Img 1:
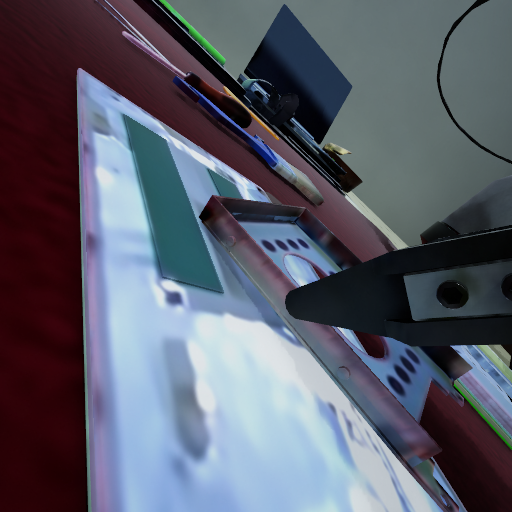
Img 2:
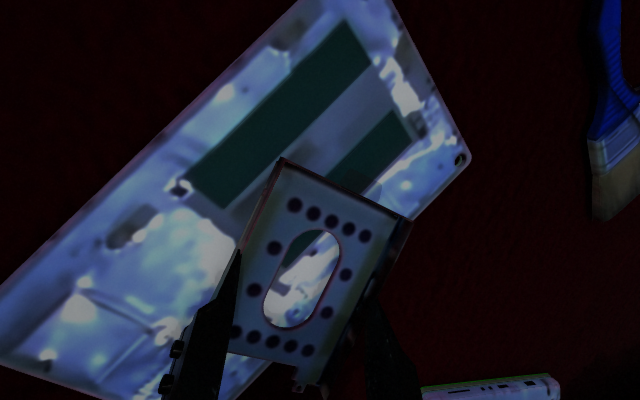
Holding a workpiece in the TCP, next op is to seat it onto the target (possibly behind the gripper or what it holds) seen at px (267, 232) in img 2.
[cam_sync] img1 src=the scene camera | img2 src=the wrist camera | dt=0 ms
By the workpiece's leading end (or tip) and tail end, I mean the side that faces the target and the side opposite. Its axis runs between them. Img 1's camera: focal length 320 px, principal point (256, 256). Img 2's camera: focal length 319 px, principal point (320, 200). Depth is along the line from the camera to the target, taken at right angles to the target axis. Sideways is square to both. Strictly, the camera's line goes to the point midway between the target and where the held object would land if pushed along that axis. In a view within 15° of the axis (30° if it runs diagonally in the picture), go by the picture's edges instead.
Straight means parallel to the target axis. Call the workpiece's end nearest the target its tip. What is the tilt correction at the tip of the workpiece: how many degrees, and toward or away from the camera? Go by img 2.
9° toward the camera
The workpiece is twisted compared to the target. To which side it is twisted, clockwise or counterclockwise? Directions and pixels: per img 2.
Counterclockwise
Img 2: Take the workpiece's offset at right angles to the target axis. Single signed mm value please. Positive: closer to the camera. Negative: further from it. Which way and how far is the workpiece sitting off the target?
-30
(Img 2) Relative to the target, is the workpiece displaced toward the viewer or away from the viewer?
Away from the viewer
